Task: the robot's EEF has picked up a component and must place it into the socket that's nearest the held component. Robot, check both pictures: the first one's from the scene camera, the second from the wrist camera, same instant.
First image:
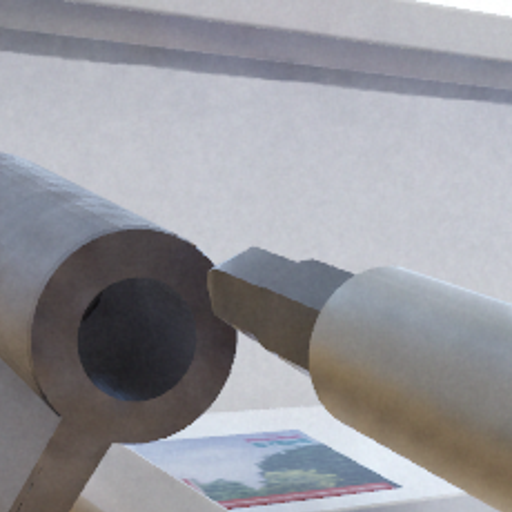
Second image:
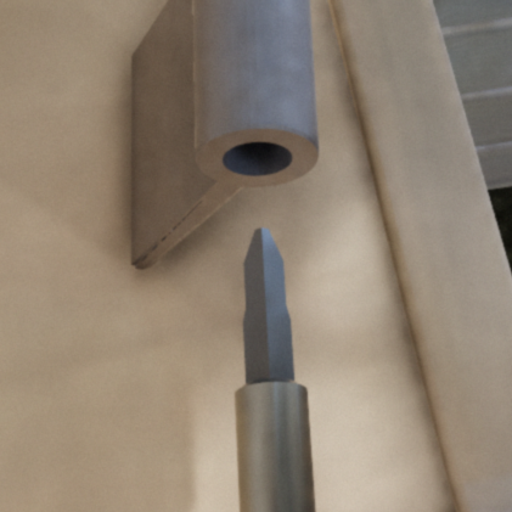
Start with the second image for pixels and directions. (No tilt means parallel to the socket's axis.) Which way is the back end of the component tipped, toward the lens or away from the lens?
Toward the lens
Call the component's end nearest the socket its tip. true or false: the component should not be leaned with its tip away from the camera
true
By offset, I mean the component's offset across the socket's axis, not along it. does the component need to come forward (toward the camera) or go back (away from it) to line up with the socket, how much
back, 8 mm
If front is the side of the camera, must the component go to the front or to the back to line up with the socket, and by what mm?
To the back, 8 mm.
